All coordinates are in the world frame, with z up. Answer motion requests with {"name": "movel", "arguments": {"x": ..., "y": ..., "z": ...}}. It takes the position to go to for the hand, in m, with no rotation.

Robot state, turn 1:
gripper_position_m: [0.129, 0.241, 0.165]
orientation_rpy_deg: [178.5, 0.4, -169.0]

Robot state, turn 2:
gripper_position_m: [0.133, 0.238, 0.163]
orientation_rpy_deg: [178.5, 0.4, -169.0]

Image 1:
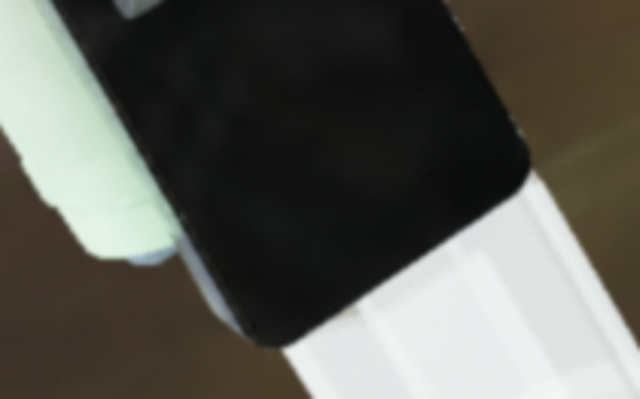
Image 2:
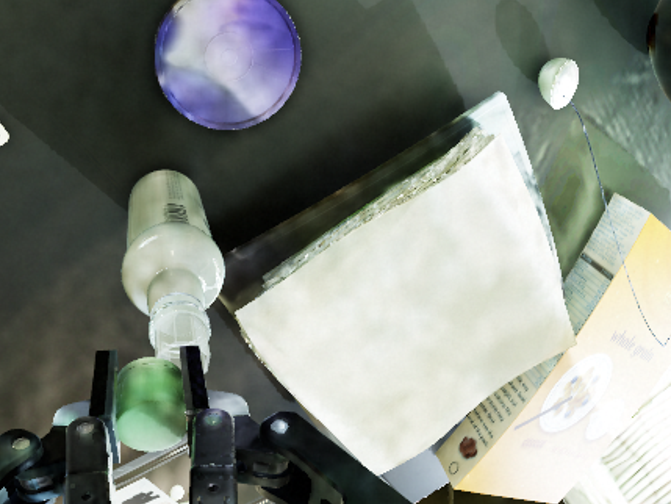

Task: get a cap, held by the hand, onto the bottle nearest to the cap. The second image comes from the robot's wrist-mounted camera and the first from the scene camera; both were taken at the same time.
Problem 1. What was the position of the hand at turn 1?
[0.129, 0.241, 0.165]
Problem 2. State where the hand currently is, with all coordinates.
[0.133, 0.238, 0.163]
